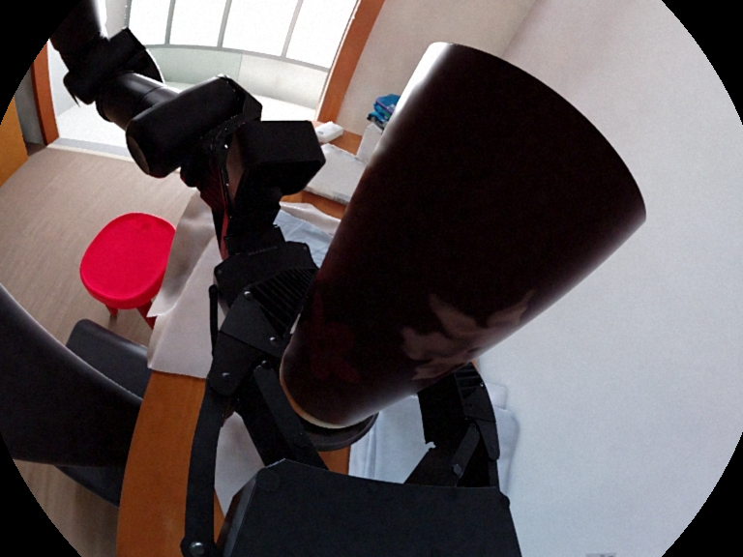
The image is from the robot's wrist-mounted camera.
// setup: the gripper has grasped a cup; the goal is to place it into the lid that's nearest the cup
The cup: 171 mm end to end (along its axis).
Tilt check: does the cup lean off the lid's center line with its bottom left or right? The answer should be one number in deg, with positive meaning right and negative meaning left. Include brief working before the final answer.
Bottom at (328, 380)
50 mm back along its center line: (364, 342)
If it were straight, that would be at (351, 354)
The difference has a component of 13.0 px right
At about 1.95 px/mm, that's 13.0 / 1.95 = 6.7 mm
Its tail end leans asin(6.7 / 50) = 8° that way, so its bottom points left
=> -8
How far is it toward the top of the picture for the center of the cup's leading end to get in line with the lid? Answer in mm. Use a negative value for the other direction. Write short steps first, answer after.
Bottom at (328, 380), lid at (324, 385)
Gap along the axis ≈ 12.7 mm
Pushed straight in, it lands at (324, 385)
Its miss has a component of 0.2 px toward the top of the picture
Scale that way ≈ 1.4 px/mm
Offset = 0.2 / 1.4 = 0.1 mm
=> -0.1
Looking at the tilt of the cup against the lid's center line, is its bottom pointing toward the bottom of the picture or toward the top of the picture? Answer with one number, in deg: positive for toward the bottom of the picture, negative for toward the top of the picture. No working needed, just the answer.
9
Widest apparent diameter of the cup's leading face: 100 px
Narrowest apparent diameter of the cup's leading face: 83 px
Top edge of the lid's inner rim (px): (328, 339)
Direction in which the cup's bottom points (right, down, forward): [-0.47, 0.66, 0.59]
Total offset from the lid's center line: 0.4 mm
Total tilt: 12 degrees
